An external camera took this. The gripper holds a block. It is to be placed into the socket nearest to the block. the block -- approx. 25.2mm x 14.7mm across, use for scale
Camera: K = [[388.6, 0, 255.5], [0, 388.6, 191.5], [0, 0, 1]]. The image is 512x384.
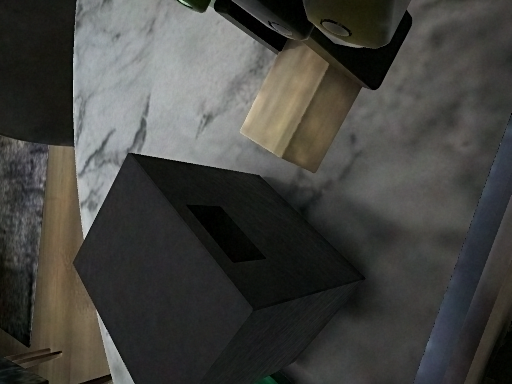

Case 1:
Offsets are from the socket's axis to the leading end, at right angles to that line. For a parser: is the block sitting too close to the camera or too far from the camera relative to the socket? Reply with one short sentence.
It is too close to the camera.
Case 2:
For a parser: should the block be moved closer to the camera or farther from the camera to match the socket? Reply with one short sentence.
It should be moved farther from the camera.
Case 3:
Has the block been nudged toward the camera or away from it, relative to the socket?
Toward it
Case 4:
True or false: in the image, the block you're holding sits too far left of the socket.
True
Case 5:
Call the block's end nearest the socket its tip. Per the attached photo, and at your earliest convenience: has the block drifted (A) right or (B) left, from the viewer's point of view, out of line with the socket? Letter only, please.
B
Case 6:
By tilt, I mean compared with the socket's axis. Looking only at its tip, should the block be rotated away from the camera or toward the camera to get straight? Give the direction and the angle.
Away from the camera, 10°
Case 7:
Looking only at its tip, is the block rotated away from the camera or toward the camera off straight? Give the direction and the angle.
Toward the camera, 10°
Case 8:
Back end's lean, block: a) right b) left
b
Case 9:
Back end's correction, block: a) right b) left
a
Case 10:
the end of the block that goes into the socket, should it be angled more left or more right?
left
